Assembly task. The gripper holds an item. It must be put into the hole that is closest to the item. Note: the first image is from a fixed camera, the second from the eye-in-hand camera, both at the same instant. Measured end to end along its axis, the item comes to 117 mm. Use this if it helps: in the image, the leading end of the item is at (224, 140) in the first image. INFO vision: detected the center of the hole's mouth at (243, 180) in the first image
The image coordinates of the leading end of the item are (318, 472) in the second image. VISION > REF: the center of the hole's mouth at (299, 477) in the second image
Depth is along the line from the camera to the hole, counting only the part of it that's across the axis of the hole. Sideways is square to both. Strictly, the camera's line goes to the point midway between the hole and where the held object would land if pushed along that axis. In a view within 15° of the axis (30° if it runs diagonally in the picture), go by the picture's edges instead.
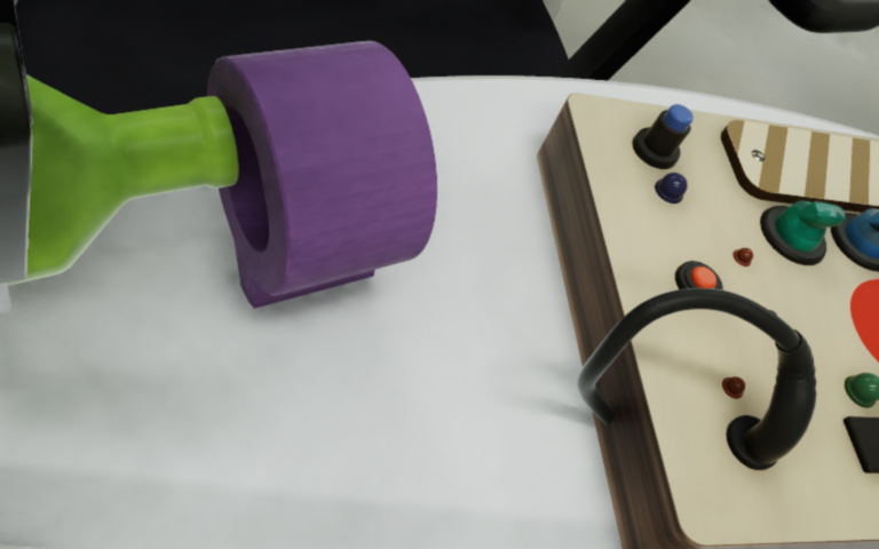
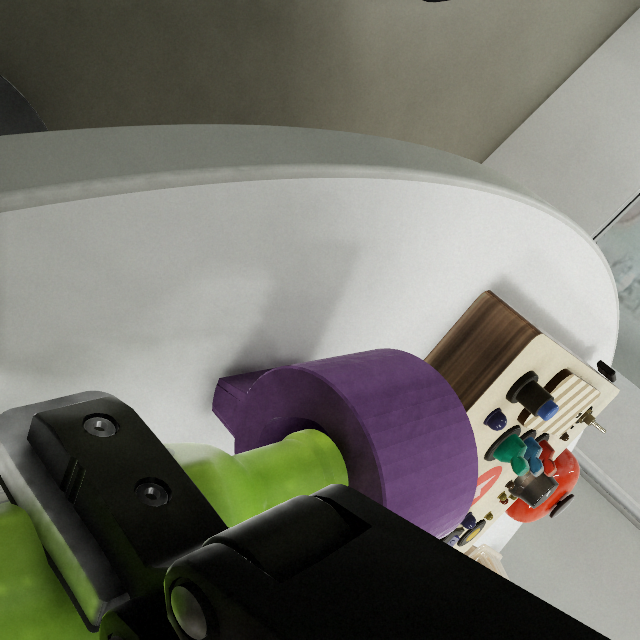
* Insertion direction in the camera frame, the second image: [0.73, -0.09, 0.68]
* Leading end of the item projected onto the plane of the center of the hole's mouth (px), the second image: (323, 470)
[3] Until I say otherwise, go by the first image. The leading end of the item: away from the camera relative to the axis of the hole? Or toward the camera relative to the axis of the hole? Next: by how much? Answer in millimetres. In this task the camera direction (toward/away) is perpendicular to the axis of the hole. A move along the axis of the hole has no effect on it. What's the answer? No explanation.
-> 1.5 mm away
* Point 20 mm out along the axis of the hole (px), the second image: (234, 500)
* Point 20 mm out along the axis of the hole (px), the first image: (156, 197)
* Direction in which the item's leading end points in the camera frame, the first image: [0.86, -0.24, 0.44]
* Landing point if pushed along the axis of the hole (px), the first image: (232, 139)
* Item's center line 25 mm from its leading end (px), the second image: (232, 500)
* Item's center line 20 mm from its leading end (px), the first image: (136, 155)
